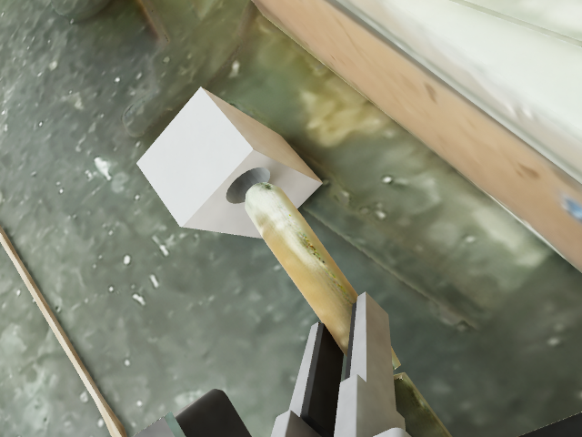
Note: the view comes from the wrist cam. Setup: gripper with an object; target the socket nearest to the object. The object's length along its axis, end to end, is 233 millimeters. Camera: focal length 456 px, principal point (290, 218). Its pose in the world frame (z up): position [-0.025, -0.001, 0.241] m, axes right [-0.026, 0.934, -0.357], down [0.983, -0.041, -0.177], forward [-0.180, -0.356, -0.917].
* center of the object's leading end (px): (257, 189)
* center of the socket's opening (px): (248, 185)
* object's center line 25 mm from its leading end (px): (286, 232)
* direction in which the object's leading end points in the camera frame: [-0.54, -0.75, 0.38]
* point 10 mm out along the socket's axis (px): (261, 201)
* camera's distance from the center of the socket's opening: 20.6 cm
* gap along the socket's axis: 3.2 mm
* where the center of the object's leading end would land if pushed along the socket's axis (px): (253, 185)
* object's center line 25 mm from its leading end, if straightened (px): (289, 230)

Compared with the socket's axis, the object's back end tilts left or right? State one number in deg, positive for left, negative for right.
4

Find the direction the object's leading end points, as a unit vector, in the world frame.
[-0.80, -0.61, -0.03]

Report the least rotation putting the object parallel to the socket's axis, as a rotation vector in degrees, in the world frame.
[-1, 1, 3]

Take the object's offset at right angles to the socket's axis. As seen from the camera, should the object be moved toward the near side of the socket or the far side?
near

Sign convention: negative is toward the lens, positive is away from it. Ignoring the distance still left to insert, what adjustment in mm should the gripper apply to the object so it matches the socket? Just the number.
-2.1
